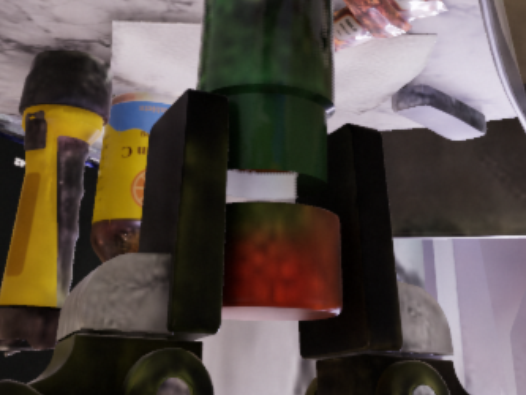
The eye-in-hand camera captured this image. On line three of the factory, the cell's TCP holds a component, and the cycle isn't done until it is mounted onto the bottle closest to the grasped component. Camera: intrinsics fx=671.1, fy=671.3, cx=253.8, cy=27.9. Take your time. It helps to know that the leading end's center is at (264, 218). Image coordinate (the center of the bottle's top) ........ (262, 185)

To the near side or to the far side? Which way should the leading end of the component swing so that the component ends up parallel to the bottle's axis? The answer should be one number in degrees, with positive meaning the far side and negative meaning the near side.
-2
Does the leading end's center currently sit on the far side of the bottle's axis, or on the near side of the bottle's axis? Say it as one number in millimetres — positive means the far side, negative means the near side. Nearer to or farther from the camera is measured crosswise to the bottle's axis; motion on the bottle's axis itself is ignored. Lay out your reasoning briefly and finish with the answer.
Leading end at (264, 218), bottle at (262, 185)
Gap along the axis ≈ 5.2 mm
Pushed straight on, it lands at (264, 187)
Its miss has a component of 2.1 px to the far side
Scale that way ≈ 1.29 px/mm
Offset = 2.1 / 1.29 = 1.6 mm
Final answer: 1.6
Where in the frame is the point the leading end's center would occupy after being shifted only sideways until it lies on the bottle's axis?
(261, 216)
